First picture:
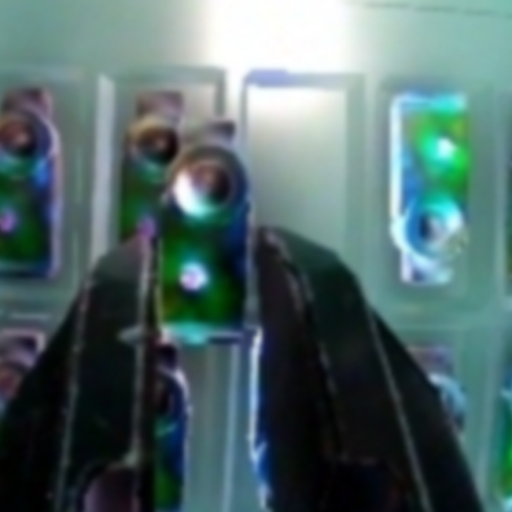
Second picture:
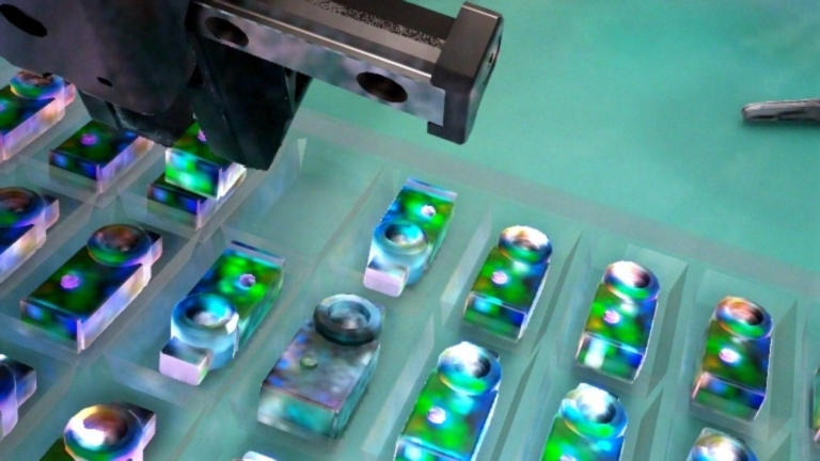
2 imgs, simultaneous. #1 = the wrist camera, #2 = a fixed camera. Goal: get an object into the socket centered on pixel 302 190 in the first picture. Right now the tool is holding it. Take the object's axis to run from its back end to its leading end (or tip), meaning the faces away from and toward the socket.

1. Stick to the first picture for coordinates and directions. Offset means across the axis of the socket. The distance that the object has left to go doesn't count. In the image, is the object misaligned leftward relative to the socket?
Yes
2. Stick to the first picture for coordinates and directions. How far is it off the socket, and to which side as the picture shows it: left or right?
16.7 mm to the left
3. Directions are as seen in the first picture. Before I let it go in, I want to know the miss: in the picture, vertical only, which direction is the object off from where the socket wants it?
Down
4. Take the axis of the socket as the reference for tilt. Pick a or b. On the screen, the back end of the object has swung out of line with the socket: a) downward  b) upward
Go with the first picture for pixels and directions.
a
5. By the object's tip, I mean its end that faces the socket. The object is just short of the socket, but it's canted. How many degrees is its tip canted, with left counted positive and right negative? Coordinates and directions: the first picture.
+3°
